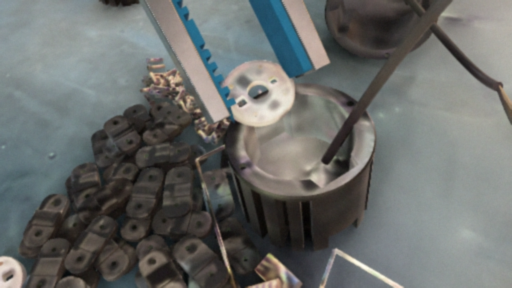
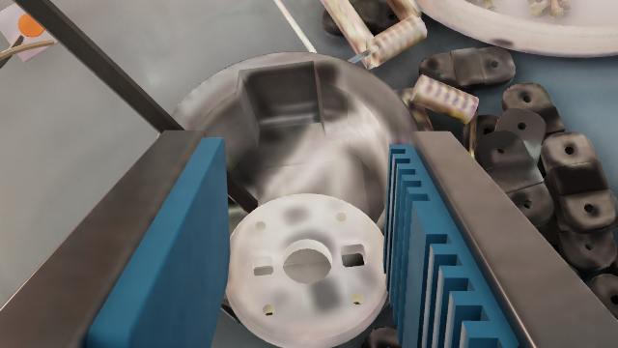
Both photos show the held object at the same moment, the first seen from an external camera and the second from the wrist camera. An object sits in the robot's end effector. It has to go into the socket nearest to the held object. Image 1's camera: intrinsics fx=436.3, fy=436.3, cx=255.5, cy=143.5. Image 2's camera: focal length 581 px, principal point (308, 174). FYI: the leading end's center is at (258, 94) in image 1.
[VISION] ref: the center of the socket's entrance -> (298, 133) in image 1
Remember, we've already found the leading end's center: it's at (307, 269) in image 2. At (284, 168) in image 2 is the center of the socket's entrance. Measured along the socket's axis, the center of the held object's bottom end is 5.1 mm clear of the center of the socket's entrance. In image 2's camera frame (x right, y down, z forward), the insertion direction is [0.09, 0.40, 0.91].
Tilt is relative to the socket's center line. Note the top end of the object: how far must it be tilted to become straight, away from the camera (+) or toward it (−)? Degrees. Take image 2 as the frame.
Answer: -12°
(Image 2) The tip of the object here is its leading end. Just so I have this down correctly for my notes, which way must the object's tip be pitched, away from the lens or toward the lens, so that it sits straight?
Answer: Away
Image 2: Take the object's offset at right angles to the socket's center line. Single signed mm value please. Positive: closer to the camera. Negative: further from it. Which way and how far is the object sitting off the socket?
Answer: 20.1
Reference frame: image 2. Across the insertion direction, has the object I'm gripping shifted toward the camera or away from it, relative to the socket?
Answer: It has shifted toward the camera.
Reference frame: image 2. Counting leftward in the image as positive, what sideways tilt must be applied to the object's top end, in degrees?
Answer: 9°
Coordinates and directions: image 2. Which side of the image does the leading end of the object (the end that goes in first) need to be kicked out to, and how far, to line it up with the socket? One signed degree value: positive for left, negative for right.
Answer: -9°
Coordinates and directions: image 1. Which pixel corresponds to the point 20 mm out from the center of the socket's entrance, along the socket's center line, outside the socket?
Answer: (295, 90)
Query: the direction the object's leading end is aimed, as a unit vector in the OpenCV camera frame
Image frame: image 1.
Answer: [0.08, 0.42, 0.91]
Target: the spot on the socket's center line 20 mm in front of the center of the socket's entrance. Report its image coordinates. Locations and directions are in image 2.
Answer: (267, 112)
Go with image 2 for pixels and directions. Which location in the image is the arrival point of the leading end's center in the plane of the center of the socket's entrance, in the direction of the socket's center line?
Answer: (309, 277)
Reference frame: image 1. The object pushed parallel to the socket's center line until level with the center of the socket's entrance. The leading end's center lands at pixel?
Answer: (260, 104)
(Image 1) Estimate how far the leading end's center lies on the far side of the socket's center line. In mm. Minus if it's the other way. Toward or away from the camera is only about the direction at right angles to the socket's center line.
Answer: 16.2
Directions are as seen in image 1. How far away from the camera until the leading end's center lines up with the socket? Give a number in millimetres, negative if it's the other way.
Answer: -16.2
